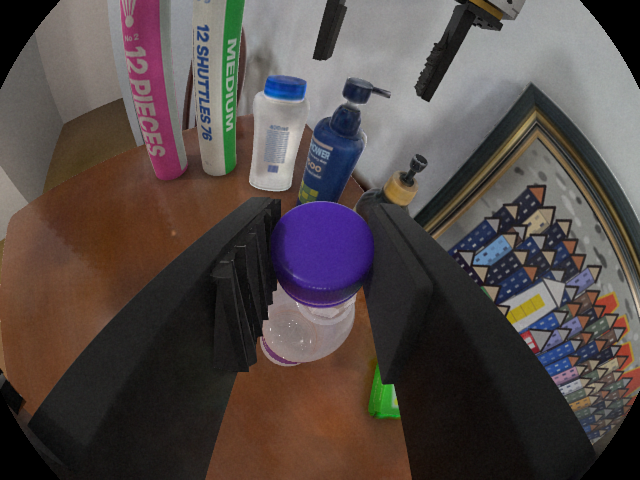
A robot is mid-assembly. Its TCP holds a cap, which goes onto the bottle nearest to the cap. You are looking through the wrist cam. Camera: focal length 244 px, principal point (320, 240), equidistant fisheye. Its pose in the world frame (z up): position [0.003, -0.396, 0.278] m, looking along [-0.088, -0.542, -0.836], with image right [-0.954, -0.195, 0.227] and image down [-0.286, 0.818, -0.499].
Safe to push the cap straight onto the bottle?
No. Swing the cap's rear end 11 degrees to the right and 2 degrees toward the bottom of the picture, pivoting on its lower end. Move the cap 12.0 mm to the right and 3.9 mm toward the top of the picture. Then slide it straight on.
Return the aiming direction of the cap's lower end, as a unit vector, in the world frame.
[-0.20, -0.01, -0.98]
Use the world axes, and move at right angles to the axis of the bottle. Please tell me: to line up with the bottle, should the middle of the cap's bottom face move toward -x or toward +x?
-x
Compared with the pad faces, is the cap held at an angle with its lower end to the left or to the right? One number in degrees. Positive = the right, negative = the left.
0
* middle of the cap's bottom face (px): (321, 266)
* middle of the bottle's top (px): (332, 285)
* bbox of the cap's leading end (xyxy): [276, 229, 365, 309]
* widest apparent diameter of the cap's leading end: 89 px
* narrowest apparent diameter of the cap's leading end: 79 px
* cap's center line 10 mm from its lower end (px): (322, 250)
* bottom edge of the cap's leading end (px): (321, 309)
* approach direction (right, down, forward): [-0.23, 0.50, 0.84]
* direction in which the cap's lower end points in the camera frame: [-0.03, 0.54, 0.84]
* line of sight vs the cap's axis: 27 degrees
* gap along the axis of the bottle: 27.4 mm
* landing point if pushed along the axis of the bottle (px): (306, 291)
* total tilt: 12 degrees
